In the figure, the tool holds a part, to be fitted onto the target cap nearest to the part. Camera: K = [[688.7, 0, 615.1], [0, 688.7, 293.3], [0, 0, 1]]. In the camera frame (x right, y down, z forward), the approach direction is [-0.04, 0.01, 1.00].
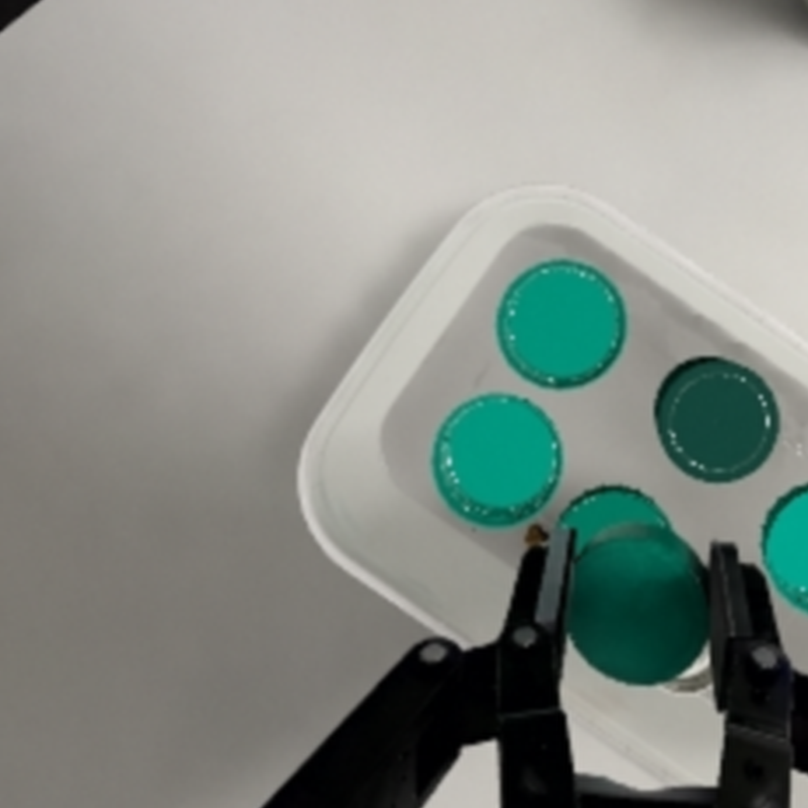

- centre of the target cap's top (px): (613, 554)
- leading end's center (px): (640, 594)
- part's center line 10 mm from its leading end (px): (634, 611)
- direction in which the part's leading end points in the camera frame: [0.21, -0.03, 0.98]
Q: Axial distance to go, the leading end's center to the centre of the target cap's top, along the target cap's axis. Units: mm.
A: Hard to tell at this size: roughly 12 to 37 mm. A closer look would help.
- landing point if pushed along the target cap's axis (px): (635, 564)
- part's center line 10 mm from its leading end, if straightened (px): (643, 610)
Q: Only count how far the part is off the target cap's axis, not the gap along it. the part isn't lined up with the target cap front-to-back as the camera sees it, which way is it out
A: back, away from the camera
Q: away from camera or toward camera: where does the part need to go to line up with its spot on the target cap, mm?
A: toward camera, 3.9 mm
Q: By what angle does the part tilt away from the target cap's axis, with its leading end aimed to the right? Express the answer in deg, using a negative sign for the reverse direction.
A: 14
